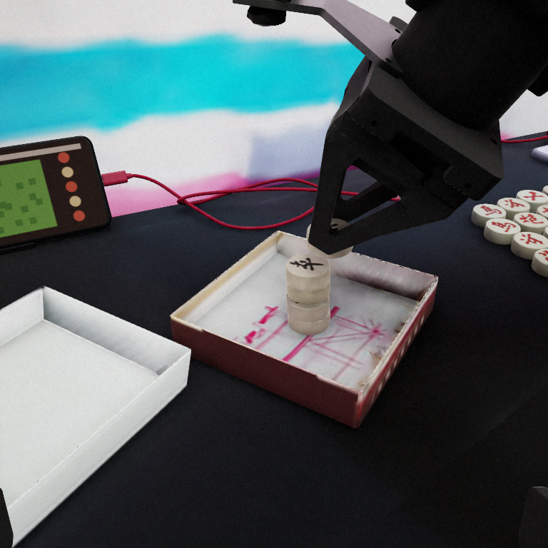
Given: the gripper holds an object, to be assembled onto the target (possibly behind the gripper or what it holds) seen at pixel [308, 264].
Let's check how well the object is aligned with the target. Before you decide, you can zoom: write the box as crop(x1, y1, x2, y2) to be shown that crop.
crop(280, 170, 440, 330)
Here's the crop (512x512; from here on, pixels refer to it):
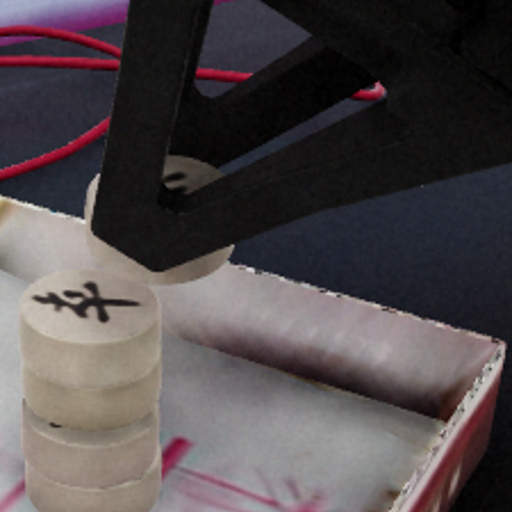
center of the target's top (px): (90, 302)
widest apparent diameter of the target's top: 142 px
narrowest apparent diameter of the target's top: 75 px
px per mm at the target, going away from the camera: 2.9
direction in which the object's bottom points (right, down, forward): [0.04, 0.77, 0.63]
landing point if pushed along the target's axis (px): (156, 314)
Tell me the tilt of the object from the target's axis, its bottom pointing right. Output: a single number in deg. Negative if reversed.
+2
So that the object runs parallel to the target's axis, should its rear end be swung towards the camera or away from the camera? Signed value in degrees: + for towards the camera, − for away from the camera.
-7
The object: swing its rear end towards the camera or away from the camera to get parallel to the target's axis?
away
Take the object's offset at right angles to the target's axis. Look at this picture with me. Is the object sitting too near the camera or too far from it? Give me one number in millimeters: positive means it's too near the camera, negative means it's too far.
+3.0 mm
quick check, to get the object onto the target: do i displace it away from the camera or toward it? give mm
away from the camera, 3.0 mm
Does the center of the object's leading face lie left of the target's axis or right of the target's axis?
right
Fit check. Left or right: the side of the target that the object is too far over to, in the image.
Right
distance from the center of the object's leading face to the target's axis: 12.5 mm
